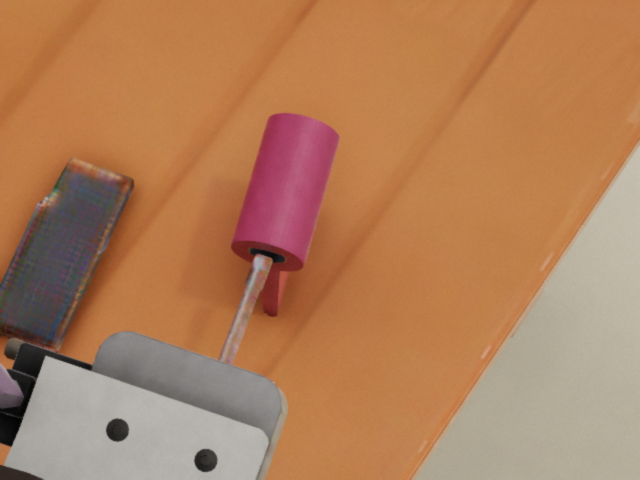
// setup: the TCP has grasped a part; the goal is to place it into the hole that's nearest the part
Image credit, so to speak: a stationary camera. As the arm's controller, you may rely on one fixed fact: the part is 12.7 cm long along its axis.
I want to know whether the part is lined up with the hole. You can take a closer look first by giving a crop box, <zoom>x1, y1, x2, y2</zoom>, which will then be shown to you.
<zoom>180, 180, 330, 330</zoom>
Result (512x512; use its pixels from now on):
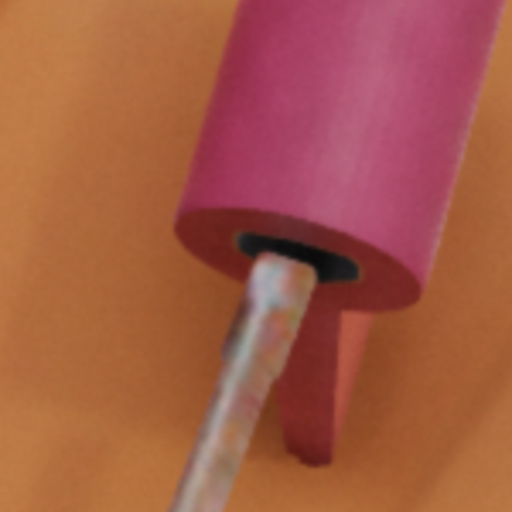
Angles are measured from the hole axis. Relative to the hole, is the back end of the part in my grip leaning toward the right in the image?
No
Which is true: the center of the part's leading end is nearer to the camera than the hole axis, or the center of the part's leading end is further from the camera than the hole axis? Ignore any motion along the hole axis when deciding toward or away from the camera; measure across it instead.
Nearer
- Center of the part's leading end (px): (289, 261)
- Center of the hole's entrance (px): (297, 260)
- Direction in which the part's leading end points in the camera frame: [0.33, -0.89, 0.33]
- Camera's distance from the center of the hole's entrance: 58.2 cm
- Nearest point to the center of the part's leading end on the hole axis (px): (293, 276)
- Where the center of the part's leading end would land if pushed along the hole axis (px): (293, 245)
